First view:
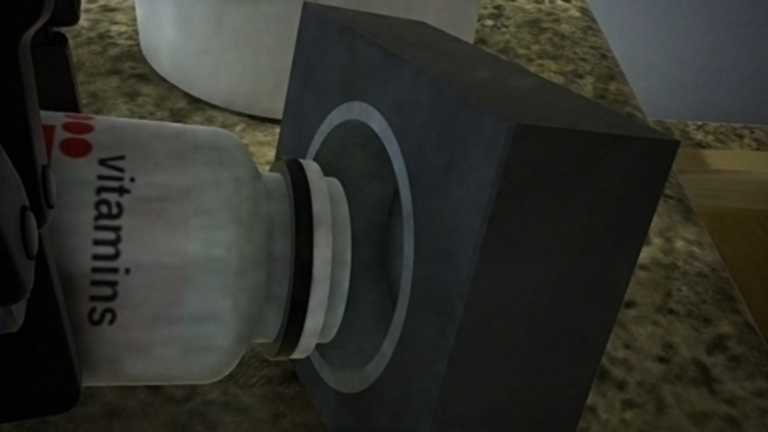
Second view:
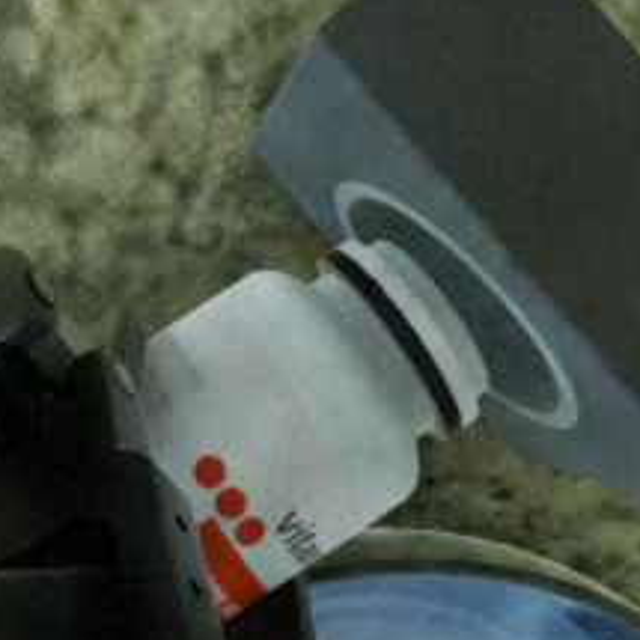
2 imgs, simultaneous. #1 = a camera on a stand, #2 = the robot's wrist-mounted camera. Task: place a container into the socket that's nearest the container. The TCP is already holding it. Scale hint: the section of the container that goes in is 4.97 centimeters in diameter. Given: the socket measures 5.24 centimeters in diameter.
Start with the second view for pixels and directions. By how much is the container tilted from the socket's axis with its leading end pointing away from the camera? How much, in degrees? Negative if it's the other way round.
-1
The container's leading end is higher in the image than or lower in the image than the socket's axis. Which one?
higher
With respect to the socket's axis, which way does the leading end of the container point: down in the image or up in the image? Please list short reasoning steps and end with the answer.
Leading end at (429, 315)
50 mm back along its center line: (206, 463)
If it were straight, that would be at (229, 494)
The difference has a component of 38.6 px up in the image
At about 5.49 px/mm, that's 38.6 / 5.49 = 7.0 mm
Its back end leans asin(7.0 / 50) = 8° that way, so its leading end points down in the image
Answer: down
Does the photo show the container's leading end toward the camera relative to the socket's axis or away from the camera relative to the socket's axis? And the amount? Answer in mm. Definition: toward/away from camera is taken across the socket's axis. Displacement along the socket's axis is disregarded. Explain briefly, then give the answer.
The second view: leading end at (429, 315), socket at (446, 305)
The first view: leading end at (326, 259), socket at (342, 245)
Let g be the gap along the axis, d the offset away from the second view's camera, and s the offset downward in the second view
s ≈ -0.8 mm
In the second view it looks 3.6 mm out along the axis: 0.97 g + 0.26 d = 3.6
In the first view it looks 2.9 mm across the axis (down is positive): 0.97 d + 0.24 s = 2.9
Solving: g = 2.9 mm, d = 3.2 mm
Answer: away, 3.2 mm
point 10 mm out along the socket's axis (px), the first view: (297, 244)
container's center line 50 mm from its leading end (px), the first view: (67, 248)
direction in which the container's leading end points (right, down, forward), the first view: [0.94, 0.06, 0.33]
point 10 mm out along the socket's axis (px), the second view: (406, 341)
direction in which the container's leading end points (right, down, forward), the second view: [0.83, -0.55, 0.02]
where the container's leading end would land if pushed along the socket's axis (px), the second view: (440, 305)
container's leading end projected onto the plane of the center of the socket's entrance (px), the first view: (339, 259)
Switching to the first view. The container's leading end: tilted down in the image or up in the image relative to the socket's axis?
down
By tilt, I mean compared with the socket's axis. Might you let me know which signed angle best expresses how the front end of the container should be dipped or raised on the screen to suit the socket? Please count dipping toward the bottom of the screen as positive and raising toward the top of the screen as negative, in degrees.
-2°
